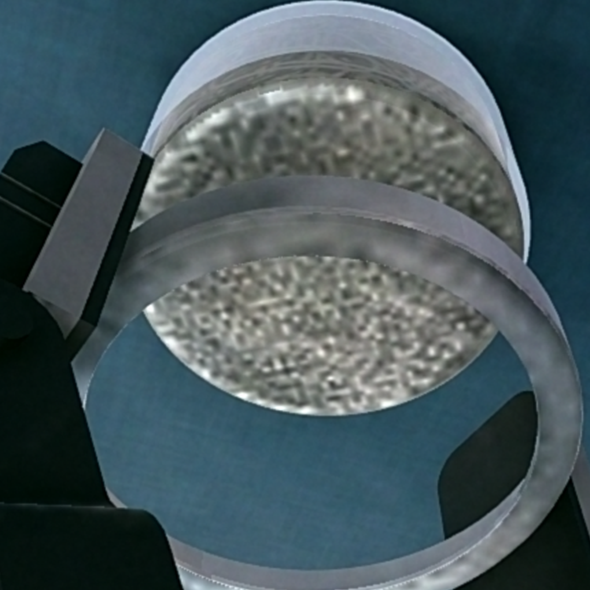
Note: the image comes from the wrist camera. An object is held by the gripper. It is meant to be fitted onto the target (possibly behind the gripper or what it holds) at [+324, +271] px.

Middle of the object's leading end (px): (311, 406)
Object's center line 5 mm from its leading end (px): (311, 433)
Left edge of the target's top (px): (125, 263)
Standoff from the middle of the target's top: 24.5 mm
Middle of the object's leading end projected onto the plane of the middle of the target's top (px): (316, 294)
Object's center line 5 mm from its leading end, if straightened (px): (310, 433)

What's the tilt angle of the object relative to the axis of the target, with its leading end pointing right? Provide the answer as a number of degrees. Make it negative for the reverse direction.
-1

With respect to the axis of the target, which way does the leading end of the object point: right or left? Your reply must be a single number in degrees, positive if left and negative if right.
1

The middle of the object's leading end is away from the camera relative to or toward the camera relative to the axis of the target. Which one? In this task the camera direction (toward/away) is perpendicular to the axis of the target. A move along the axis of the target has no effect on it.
Away

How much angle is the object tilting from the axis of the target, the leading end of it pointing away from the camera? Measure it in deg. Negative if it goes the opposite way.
0
